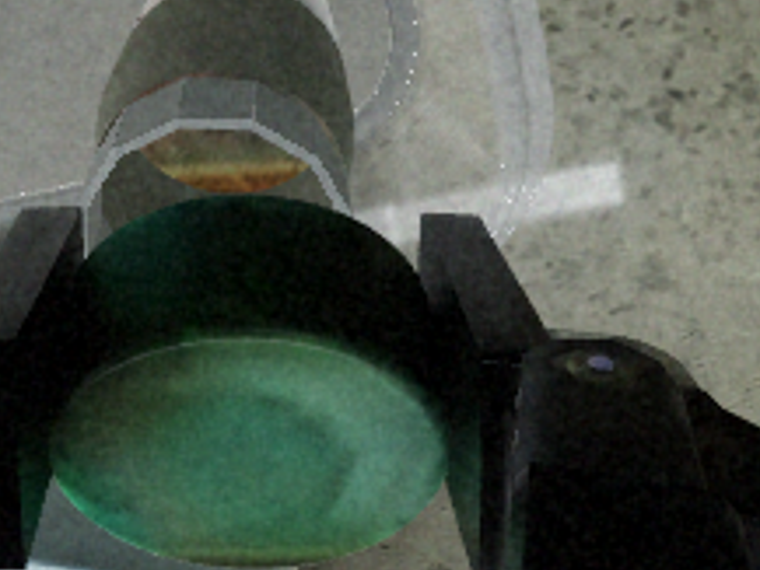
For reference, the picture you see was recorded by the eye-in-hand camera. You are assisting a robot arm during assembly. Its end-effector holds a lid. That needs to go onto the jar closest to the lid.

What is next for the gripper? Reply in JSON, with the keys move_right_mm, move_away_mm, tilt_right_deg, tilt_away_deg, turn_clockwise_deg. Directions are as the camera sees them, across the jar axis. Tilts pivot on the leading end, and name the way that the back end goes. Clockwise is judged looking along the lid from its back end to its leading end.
{"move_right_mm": -4.6, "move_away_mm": 0.6, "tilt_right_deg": -2, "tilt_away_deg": -16, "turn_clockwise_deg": 0}

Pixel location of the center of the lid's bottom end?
x=245, y=321

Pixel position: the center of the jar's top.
x=212, y=245

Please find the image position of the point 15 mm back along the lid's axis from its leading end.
x=244, y=443

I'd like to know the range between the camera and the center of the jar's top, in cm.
14.1 cm

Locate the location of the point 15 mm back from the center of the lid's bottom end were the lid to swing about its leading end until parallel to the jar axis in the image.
x=242, y=411

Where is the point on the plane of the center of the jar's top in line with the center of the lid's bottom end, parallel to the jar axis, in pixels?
x=248, y=244
